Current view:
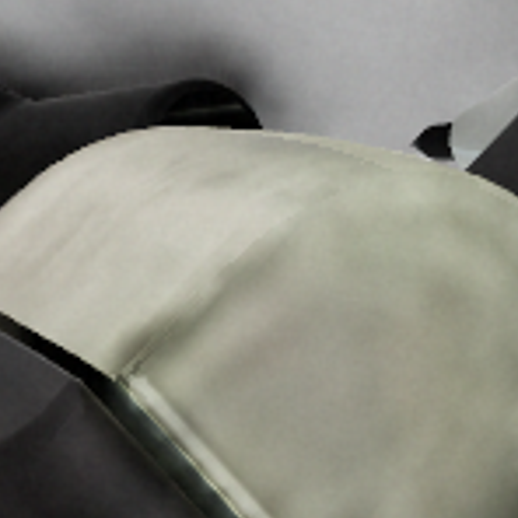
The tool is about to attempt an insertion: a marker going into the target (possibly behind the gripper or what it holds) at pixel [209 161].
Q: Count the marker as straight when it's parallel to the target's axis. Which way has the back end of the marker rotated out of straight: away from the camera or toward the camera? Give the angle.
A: Toward the camera, 8°

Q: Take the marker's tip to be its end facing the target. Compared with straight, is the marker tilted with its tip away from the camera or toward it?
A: It's tilted with its tip away from the camera.

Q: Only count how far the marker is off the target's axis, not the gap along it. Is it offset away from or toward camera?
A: Toward

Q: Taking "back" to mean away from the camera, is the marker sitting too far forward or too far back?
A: too far forward
